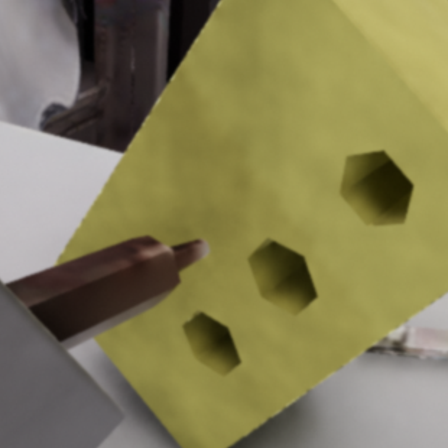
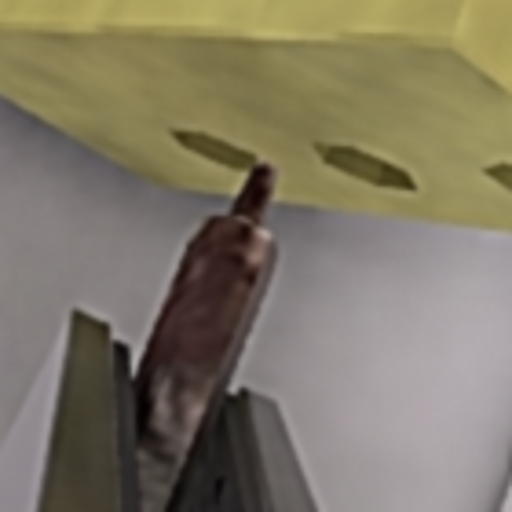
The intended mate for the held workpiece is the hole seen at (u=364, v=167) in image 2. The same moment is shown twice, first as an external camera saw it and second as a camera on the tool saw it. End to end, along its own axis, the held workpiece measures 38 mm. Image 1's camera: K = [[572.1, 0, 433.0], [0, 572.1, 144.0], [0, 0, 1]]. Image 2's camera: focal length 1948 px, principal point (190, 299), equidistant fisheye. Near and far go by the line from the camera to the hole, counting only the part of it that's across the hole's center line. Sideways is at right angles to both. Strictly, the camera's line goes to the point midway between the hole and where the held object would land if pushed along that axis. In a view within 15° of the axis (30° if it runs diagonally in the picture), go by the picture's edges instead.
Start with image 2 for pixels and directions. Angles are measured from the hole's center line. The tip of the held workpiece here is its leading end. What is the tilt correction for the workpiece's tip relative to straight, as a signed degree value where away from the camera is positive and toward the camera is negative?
-7°
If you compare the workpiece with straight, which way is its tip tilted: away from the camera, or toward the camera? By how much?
Away from the camera, 7 degrees
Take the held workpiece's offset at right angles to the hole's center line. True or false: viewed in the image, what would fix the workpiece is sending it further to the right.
True
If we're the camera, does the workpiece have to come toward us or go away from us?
away from us
